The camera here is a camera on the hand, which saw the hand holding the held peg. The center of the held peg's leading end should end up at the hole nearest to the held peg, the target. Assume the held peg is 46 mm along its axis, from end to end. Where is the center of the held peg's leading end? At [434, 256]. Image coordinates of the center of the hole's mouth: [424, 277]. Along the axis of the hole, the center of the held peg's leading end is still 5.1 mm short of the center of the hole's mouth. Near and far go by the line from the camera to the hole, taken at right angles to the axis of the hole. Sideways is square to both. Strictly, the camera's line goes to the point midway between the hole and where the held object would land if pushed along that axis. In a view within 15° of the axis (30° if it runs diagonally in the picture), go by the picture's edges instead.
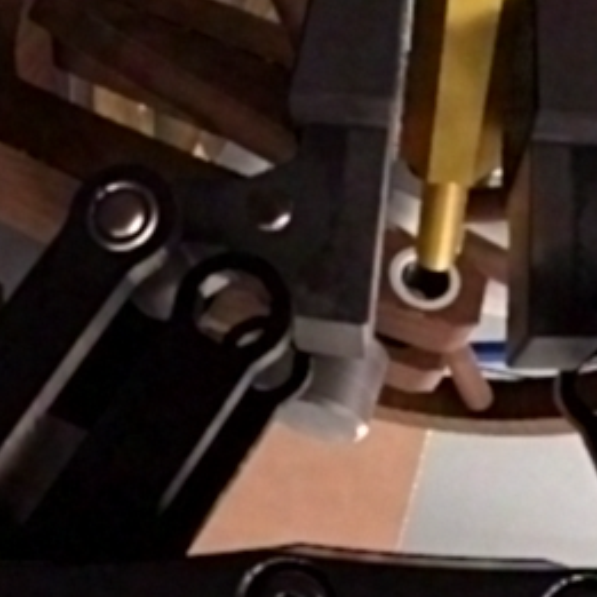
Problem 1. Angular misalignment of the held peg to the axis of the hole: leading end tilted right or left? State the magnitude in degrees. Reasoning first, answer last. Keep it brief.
Leading end at [434, 256]
30 mm back along its center line: [460, 77]
If it were straight, that would be at [513, 87]
The difference has a component of 52.2 px left
At about 10.58 px/mm, that's 52.2 / 10.58 = 4.9 mm
Its rear end leans asin(4.9 / 30) = 9° that way, so its leading end points right
Answer: Right, 9°
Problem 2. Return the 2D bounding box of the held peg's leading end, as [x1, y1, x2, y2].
[414, 240, 455, 273]
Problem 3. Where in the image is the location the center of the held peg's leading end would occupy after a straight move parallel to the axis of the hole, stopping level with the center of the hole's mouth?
[424, 278]
